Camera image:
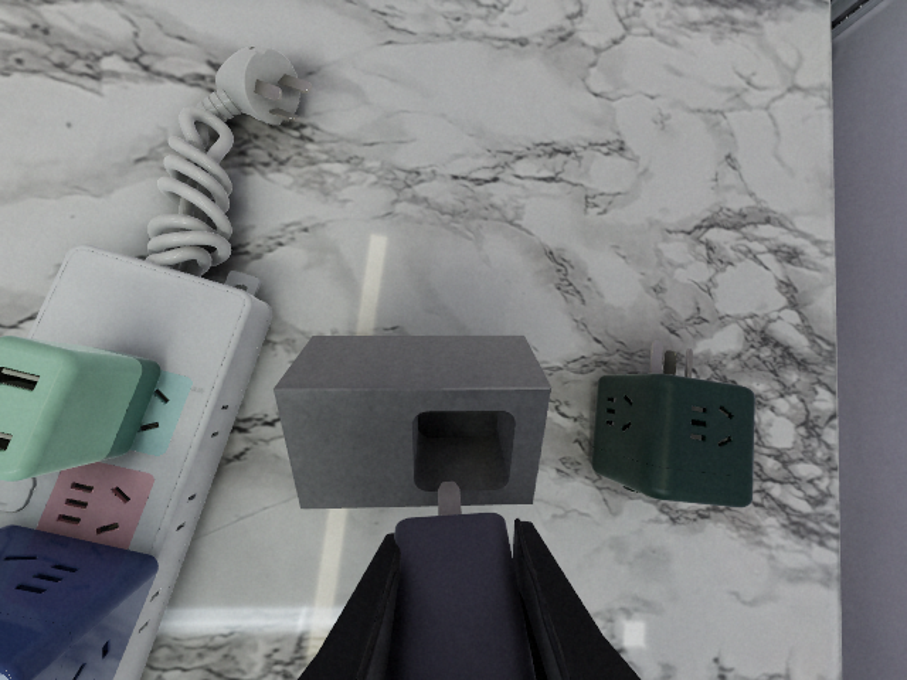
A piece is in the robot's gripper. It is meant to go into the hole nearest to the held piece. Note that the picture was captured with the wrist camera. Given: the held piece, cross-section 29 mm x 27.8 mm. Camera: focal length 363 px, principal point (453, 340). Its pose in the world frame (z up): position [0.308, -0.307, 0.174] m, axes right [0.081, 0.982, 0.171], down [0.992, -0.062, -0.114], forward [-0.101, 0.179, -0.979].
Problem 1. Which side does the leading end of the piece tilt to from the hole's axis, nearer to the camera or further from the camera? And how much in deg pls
nearer, 3.7 degrees
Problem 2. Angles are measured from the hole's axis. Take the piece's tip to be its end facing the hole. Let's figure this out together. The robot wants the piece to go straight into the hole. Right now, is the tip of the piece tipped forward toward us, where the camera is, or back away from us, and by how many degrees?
Forward toward us, 3.7 degrees.
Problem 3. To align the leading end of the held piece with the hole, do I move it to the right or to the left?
right
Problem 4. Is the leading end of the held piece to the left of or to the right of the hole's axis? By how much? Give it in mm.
left, 5.2 mm
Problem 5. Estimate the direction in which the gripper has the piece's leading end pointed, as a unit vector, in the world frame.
[-0.57, 0.13, -0.81]
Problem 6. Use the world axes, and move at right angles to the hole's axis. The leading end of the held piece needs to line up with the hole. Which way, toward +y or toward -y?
+y
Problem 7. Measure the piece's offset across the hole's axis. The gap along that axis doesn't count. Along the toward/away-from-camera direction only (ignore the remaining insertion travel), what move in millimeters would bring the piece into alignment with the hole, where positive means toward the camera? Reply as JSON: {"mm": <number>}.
{"mm": 6.2}
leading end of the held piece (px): (449, 497)
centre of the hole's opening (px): (462, 453)
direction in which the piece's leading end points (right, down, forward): [-0.05, -0.48, 0.87]
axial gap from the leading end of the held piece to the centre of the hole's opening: 11.6 mm
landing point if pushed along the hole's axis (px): (448, 468)
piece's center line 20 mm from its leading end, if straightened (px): (451, 561)
